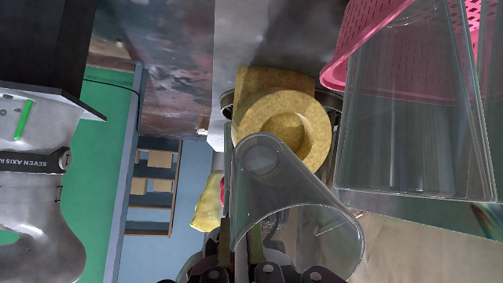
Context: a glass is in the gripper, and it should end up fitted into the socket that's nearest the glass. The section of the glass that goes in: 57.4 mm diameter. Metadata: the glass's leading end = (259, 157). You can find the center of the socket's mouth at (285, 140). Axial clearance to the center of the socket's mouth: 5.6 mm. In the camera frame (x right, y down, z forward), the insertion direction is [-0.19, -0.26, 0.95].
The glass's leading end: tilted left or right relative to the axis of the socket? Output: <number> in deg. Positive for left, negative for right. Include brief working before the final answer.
Leading end at (259, 157)
50 mm back along its center line: (270, 186)
If it were straight, that would be at (273, 178)
The difference has a component of 2.9 px left
At about 1.26 px/mm, that's 2.9 / 1.26 = 2.3 mm
Its rear end leans asin(2.3 / 50) = 3° that way, so its leading end points right
Answer: -3

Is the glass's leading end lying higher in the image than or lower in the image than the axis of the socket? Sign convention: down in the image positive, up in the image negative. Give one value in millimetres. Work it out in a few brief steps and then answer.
Leading end at (259, 157), socket at (285, 140)
Gap along the axis ≈ 5.6 mm
Pushed straight in, it lands at (258, 155)
Its miss has a component of 13.3 px down in the image
Scale that way ≈ 0.97 px/mm
Offset = 13.3 / 0.97 = 13.7 mm
Answer: 13.7

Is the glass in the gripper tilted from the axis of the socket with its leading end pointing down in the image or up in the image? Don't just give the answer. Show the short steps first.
Leading end at (259, 157)
50 mm back along its center line: (270, 186)
If it were straight, that would be at (273, 178)
The difference has a component of 7.7 px down in the image
At about 1.19 px/mm, that's 7.7 / 1.19 = 6.5 mm
Its rear end leans asin(6.5 / 50) = 7° that way, so its leading end points up in the image
Answer: Up

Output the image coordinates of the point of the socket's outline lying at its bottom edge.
(284, 168)

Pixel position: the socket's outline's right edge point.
(313, 139)

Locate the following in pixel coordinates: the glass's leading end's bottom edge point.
(258, 181)

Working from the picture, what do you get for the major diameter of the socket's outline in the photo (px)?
59 px

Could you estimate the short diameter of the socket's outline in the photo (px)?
54 px

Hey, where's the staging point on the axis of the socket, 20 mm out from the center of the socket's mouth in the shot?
(292, 146)
